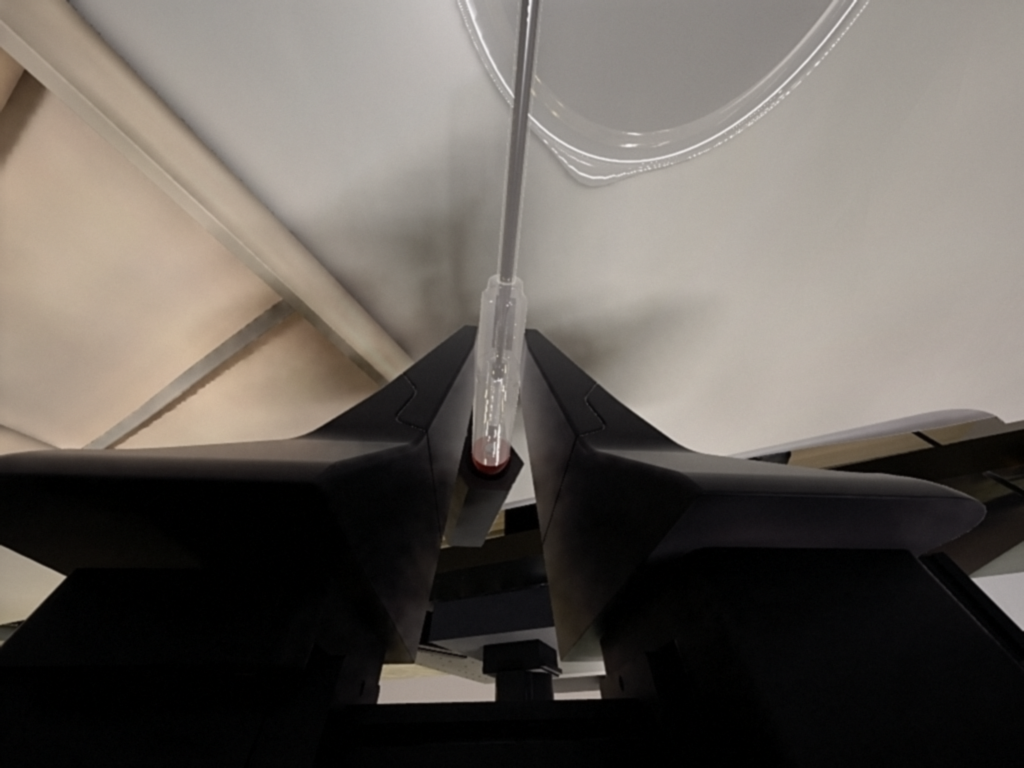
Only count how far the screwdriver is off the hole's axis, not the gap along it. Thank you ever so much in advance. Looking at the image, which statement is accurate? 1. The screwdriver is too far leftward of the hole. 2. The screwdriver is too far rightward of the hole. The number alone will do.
2

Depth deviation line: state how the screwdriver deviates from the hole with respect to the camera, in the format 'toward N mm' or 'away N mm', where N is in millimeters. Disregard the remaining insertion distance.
toward 3 mm

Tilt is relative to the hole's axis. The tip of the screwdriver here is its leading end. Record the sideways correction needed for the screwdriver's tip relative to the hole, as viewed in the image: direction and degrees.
Left, 10°

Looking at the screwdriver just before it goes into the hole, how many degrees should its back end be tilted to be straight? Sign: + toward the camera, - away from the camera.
-3°

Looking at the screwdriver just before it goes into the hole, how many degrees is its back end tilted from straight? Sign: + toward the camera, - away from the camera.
+3°
